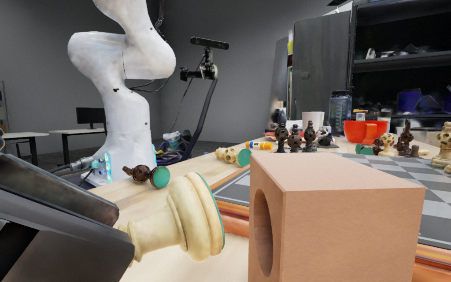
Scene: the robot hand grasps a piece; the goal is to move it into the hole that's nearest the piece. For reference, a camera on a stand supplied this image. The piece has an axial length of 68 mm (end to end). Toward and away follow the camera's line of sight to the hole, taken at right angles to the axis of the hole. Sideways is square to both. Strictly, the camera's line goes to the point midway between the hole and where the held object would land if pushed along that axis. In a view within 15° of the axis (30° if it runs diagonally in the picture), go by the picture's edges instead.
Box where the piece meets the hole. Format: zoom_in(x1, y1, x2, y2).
zoom_in(70, 42, 310, 282)
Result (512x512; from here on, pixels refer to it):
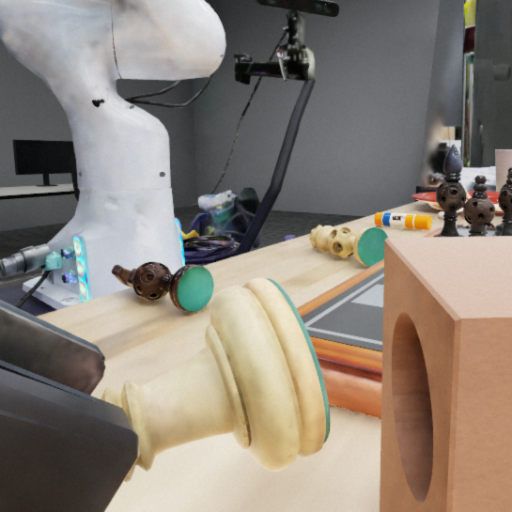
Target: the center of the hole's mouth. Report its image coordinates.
[408, 400]
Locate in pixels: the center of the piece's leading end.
[292, 358]
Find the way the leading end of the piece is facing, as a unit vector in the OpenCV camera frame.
[0.87, -0.23, 0.44]
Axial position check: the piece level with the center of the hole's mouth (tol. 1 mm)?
no
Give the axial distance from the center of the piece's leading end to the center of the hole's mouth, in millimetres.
19.7 mm
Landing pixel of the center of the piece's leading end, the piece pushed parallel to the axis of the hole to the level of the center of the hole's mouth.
[408, 354]
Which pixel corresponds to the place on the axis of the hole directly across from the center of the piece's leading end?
[293, 405]
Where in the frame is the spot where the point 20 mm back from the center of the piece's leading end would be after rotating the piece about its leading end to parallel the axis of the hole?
[170, 362]
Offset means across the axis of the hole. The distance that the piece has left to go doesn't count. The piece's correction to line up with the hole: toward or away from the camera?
Away
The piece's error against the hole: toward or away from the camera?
Toward
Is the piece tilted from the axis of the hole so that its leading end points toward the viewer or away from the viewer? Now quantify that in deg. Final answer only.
away, 17°
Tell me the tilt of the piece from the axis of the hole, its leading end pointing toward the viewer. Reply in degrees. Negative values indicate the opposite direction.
-17
